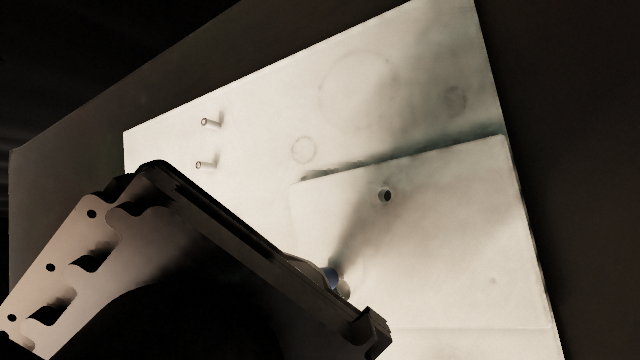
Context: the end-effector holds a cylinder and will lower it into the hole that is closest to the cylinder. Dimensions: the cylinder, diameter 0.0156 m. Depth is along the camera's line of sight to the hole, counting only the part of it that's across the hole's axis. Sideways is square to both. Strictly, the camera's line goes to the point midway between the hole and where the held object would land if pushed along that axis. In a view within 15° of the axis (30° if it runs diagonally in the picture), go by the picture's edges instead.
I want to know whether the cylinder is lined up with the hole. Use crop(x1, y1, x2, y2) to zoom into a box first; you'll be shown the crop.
crop(280, 210, 380, 310)
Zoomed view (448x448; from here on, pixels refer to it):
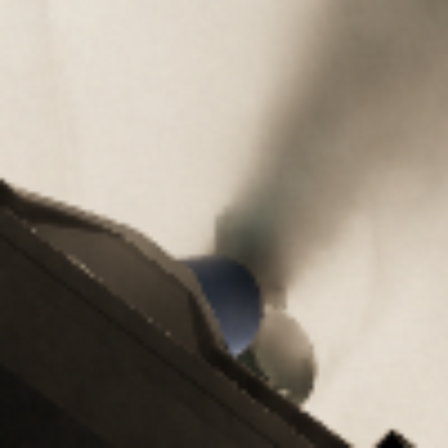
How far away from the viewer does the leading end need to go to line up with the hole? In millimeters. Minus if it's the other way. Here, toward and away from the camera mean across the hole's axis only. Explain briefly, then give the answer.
Leading end at [217, 306], hole at [264, 361]
Gap along the axis ≈ 2.5 mm
Pushed straight in, it lands at [224, 303]
Its miss has a component of 11.3 px away from the viewer
Scale that way ≈ 5.64 px/mm
Offset = 11.3 / 5.64 = 2.0 mm
Answer: -2.0
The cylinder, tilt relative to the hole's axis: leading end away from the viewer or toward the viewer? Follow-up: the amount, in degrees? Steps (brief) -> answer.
Leading end at [217, 306]
10 mm back along its center line: [191, 310]
If it were straight, that would be at [188, 320]
The difference has a component of 6.9 px toward the viewer
At about 5.81 px/mm, that's 6.9 / 5.81 = 1.2 mm
Its tail end leans asin(1.2 / 10) = 7° that way, so its leading end points away from the viewer
Answer: away, 7 degrees
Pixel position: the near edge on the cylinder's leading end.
[259, 285]
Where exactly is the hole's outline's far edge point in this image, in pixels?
[220, 383]
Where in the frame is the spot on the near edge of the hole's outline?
[309, 339]
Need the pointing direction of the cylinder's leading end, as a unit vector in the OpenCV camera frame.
[0.41, 0.22, 0.89]
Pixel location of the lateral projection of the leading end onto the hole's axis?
[257, 365]
